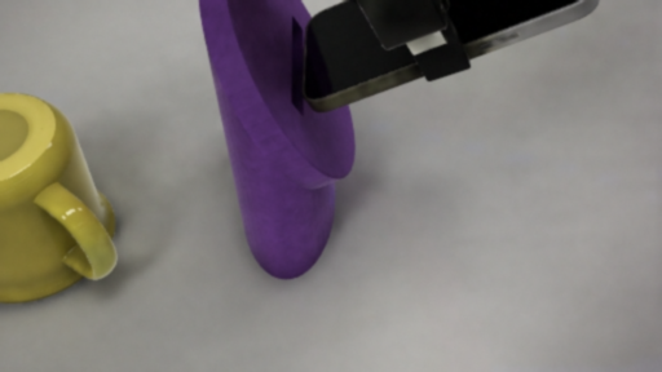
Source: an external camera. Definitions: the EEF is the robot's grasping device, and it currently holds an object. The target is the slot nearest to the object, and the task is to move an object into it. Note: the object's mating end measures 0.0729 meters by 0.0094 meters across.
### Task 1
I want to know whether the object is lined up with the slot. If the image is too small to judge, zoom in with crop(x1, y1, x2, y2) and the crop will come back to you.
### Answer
crop(280, 0, 560, 280)
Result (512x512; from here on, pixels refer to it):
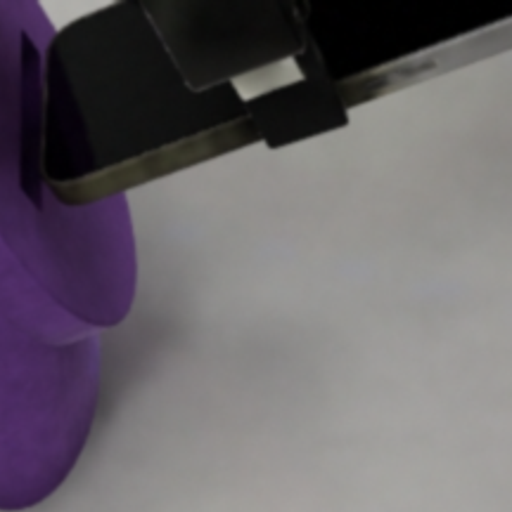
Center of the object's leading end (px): [48, 120]
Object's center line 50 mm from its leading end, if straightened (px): [203, 47]
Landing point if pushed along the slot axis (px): [31, 128]
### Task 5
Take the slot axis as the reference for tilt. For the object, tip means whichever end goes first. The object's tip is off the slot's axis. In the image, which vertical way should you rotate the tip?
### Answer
Down
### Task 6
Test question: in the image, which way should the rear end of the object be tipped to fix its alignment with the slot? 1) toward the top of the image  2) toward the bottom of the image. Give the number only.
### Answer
1
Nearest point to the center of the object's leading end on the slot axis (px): [47, 108]
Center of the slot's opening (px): [31, 116]
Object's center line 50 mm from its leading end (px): [207, 58]
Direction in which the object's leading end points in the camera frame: [-0.89, 0.29, 0.35]
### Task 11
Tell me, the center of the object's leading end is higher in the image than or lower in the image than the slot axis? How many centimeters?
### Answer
Lower, 0.32 cm
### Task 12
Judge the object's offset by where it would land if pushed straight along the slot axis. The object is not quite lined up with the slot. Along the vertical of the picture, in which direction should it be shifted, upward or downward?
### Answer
Upward
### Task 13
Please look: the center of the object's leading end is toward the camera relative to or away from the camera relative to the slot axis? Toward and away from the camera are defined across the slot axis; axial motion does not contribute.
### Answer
Toward
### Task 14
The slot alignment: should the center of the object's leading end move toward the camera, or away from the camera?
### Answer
Away
